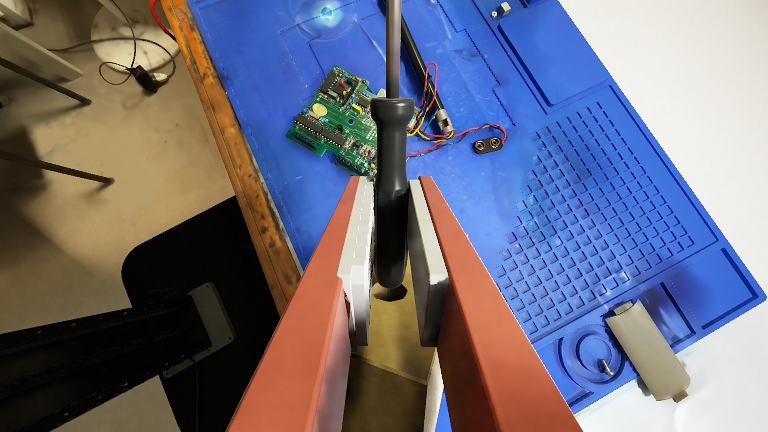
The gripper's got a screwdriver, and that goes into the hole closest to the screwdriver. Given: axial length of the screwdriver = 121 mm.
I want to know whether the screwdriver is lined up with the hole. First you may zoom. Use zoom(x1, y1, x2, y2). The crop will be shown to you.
zoom(310, 160, 480, 330)
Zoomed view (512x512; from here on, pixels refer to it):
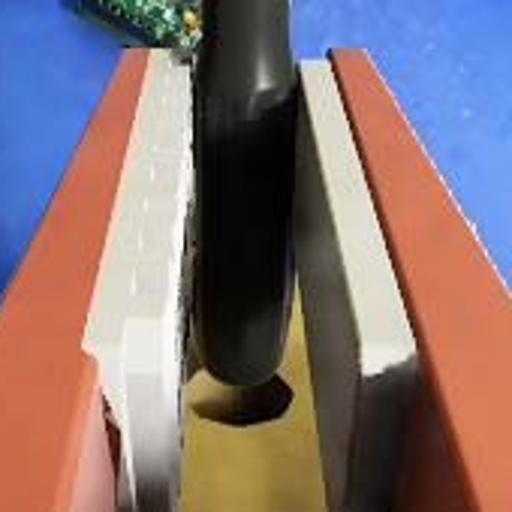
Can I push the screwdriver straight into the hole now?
No. Tilt the screwdriver's back end 14° to the far side, pivoting on its leading end. Shift the screwdriver 2.6 mm to the near side. Then guide it straight in.
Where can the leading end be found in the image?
(240, 365)
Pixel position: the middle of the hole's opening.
(238, 393)
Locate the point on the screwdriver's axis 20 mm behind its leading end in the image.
(242, 223)
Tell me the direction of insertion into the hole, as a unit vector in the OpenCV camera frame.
[-0.02, 0.96, 0.28]
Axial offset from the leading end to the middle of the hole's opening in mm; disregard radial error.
2.1 mm
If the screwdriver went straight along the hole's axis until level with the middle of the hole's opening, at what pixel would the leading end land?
(240, 380)
